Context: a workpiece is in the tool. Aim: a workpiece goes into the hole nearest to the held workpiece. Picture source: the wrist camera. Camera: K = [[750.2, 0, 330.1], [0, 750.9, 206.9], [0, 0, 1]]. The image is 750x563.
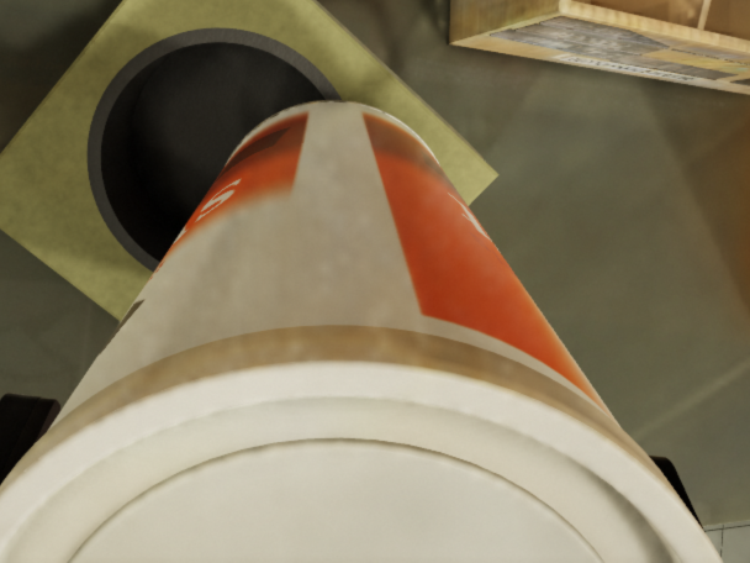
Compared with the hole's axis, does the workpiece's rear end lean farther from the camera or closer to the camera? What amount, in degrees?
closer, 1 deg

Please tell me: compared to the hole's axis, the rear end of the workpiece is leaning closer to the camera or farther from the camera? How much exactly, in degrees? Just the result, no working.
closer, 1 deg

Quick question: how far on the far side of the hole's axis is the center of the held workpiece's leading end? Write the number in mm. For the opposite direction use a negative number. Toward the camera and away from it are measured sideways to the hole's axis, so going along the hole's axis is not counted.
7.5

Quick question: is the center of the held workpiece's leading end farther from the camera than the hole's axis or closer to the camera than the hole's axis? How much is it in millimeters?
farther, 7.5 mm

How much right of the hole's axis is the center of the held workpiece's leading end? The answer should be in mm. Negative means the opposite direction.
37.5

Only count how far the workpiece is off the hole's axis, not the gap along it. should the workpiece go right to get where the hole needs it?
no

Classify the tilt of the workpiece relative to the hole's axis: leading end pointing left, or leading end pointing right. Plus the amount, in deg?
right, 1 deg

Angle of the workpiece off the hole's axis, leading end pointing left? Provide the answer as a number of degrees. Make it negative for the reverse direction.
-1

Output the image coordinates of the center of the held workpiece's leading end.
[332, 218]

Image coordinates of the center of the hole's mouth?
[223, 167]

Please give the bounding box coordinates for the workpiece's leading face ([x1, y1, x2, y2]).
[214, 99, 450, 327]

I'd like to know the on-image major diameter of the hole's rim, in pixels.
248 px

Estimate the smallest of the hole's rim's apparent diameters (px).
236 px

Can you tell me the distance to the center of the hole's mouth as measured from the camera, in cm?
24.2 cm

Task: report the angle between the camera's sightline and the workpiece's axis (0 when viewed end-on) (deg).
16 deg

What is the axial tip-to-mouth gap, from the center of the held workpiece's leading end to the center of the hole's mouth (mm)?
2.5 mm

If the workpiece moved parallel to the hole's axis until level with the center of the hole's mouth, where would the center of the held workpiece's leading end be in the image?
[332, 215]
